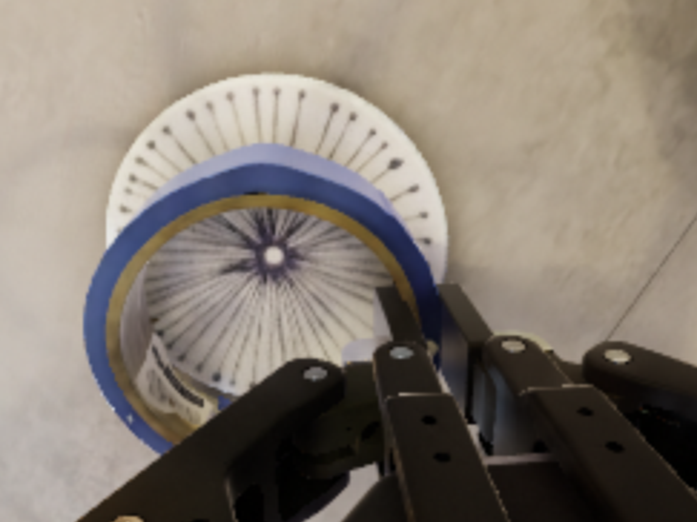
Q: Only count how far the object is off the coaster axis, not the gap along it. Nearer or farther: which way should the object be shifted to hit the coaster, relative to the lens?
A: Nearer

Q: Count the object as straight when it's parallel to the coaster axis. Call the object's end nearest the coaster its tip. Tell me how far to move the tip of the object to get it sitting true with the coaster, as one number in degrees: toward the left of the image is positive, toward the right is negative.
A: -6°

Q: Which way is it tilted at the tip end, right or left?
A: left

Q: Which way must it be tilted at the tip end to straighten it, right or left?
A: right
